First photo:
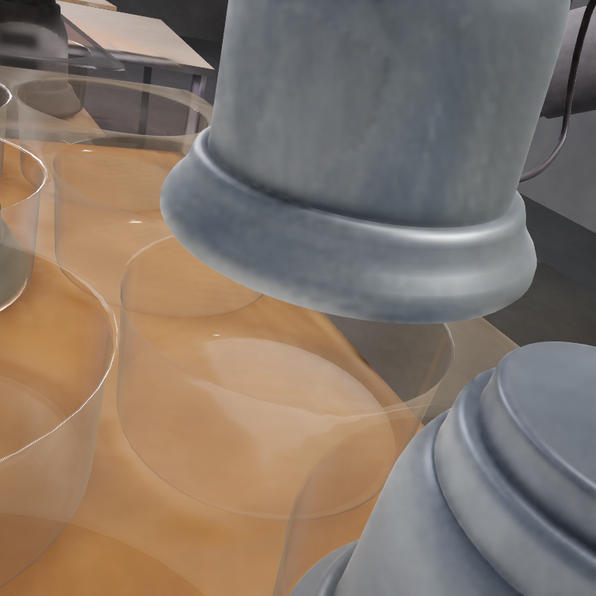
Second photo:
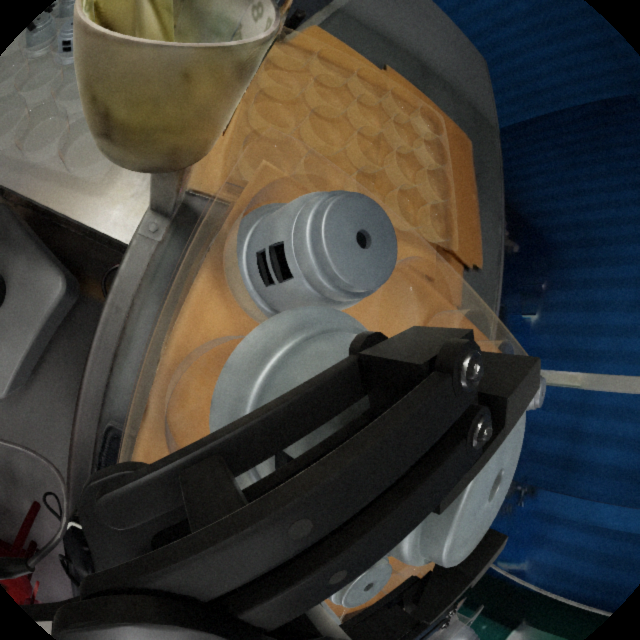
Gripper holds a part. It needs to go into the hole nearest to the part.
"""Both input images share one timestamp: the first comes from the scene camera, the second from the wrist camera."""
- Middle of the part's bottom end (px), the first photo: [346, 223]
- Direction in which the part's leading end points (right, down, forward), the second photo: [-0.60, -0.03, 0.80]
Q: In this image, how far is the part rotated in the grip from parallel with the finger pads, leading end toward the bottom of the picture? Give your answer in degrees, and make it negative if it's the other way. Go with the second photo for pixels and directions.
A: 0
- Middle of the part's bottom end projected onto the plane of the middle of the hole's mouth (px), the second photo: [277, 393]
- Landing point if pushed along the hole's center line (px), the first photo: [313, 342]
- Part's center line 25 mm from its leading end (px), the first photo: [368, 125]
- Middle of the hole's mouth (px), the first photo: [291, 301]
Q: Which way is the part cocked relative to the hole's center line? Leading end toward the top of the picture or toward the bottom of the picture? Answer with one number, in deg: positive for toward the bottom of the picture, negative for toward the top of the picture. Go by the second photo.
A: -1
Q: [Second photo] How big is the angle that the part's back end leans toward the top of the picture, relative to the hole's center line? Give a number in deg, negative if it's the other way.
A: -1
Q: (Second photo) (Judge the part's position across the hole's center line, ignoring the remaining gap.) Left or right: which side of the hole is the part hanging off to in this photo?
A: right
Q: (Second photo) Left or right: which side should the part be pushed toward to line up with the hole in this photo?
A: left
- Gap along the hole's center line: 35.8 mm
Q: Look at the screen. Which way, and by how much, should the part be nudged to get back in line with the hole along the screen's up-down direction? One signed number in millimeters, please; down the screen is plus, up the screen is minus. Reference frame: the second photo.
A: +18.6 mm
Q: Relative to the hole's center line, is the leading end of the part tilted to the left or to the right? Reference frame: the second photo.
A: Left
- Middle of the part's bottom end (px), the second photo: [311, 411]
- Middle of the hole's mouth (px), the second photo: [258, 428]
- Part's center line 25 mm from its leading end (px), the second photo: [350, 429]
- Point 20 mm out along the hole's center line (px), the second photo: [273, 441]
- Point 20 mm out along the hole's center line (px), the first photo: [305, 242]
